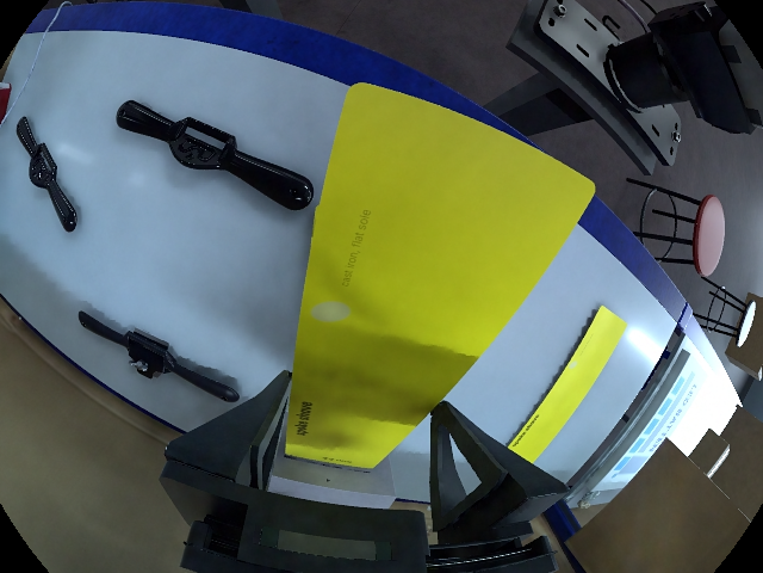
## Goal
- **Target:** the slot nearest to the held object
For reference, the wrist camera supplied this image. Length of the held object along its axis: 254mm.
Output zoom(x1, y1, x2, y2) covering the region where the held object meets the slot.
zoom(190, 90, 640, 540)
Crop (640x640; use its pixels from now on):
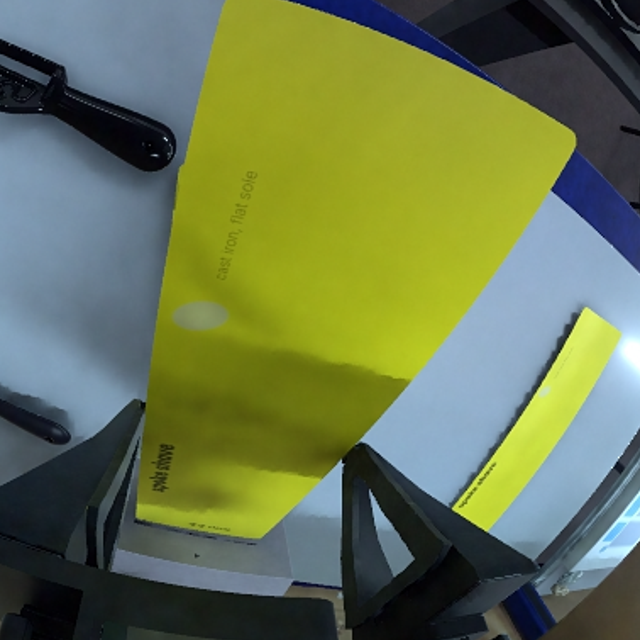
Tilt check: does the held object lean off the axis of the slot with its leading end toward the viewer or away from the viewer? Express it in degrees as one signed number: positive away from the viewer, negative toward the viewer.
24
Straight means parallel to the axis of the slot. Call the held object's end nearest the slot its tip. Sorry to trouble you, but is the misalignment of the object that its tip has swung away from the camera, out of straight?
Yes
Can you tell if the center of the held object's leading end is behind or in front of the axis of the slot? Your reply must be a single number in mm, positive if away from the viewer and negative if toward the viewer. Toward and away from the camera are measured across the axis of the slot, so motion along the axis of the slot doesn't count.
0.5
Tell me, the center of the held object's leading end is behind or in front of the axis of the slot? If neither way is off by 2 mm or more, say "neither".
neither
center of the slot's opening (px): (197, 534)
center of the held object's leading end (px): (198, 530)
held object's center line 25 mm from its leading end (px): (205, 518)
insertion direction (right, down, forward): [-0.33, 0.91, 0.24]
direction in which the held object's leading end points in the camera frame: [-0.29, 0.73, 0.62]
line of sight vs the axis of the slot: 41°
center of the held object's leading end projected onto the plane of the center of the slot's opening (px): (197, 533)
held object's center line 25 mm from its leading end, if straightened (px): (209, 503)
